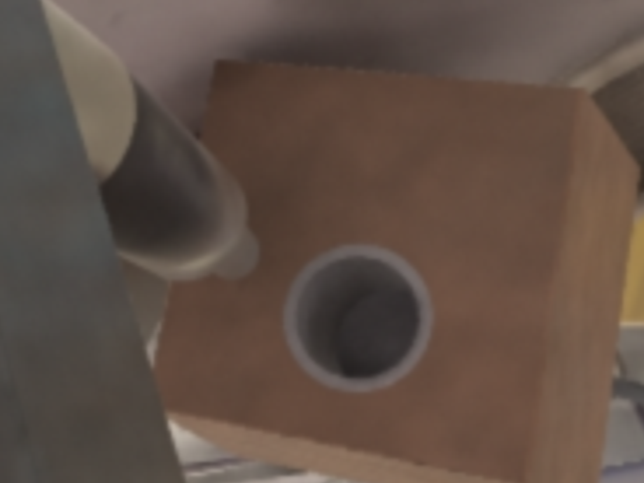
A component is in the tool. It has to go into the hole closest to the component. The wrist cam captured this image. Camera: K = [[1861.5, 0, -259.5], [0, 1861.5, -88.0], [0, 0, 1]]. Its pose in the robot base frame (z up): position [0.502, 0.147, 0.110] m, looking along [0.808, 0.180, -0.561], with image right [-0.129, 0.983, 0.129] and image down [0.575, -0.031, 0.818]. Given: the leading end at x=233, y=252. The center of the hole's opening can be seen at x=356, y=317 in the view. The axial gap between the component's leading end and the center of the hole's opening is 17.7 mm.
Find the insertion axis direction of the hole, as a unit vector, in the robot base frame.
[0.74, 0.67, 0.00]

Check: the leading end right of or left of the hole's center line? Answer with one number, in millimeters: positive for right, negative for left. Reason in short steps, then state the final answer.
Leading end at x=233, y=252, hole at x=356, y=317
Gap along the axis ≈ 17.7 mm
Pushed straight in, it lands at x=288, y=293
Its miss has a component of 63.0 px left
Scale that way ≈ 8.61 px/mm
Offset = 63.0 / 8.61 = 7.3 mm
Answer: -7.3

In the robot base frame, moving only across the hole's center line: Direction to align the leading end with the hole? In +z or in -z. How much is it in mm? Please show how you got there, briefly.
Move right ≈ 7.3 mm, along [-0.66, 0.73, 0.16]
Move down in the image ≈ 4.0 mm, along [0.10, -0.12, 0.99]
z: 7.3 × 0.16 + 4.0 × 0.99 = 5.1 mm
Answer: +z, 5.1 mm

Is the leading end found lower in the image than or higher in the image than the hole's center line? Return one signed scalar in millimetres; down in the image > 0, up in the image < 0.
-4.0

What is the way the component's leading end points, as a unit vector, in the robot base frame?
[0.74, 0.68, 0.00]

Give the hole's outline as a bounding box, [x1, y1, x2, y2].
[295, 256, 419, 379]

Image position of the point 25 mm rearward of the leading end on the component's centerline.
x=138, y=184

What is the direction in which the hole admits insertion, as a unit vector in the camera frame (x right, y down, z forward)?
[0.56, 0.41, 0.72]
